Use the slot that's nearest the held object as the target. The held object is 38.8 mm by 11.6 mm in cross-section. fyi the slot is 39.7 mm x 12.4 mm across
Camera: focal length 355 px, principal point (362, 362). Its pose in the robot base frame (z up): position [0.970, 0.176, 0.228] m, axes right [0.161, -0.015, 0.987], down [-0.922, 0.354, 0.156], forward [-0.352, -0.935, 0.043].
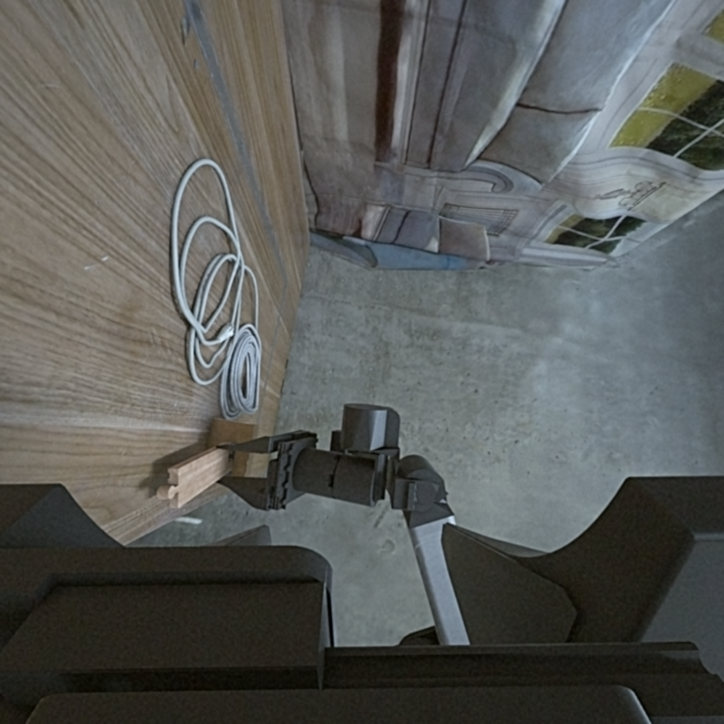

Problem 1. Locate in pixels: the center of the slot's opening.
(228, 459)

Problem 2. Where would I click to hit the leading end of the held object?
(228, 455)

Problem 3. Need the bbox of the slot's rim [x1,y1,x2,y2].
[221, 444, 235, 474]

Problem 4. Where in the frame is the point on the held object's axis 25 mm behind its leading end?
(221, 459)

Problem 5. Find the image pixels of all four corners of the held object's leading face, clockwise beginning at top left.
(224, 441), (232, 441), (232, 469), (224, 469)

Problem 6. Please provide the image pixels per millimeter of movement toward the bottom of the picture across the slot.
0.7

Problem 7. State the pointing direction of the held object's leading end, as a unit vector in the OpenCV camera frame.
[-0.01, 0.05, 1.00]

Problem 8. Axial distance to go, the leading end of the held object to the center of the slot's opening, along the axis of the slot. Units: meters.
Unclear at this size: probably 0.0000 to 0.0170 m. A closer look would settle it.

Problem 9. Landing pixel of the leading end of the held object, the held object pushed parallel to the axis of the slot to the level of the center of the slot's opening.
(230, 455)

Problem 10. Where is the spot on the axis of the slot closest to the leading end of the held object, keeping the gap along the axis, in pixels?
(227, 460)

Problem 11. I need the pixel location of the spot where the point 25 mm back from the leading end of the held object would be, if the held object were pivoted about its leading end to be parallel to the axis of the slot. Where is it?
(223, 457)

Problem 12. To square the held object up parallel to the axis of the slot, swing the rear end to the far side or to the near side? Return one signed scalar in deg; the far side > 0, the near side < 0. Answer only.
-5

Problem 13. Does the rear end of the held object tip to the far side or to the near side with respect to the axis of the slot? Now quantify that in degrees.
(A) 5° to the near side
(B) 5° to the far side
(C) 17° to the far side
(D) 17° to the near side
B

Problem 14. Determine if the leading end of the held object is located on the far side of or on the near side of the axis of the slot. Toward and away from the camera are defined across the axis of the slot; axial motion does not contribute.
Near side

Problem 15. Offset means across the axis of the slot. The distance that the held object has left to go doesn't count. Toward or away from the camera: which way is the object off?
Toward the camera

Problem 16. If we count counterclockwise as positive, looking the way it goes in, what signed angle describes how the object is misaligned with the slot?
10°

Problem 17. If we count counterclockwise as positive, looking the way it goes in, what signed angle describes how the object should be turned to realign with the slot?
-10°

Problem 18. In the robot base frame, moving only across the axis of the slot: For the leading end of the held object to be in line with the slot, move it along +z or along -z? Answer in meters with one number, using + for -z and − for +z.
0.0008

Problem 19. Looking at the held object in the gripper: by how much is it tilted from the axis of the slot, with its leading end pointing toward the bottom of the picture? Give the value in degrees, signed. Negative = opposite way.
-5

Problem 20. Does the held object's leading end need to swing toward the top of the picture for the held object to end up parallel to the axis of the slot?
No

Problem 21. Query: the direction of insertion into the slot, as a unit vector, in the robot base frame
[-0.51, -0.86, 0.00]

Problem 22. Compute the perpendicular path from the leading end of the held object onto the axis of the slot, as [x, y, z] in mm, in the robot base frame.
[-5.5, 3.2, -0.8]

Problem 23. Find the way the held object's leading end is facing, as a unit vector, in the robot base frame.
[-0.40, -0.92, 0.04]
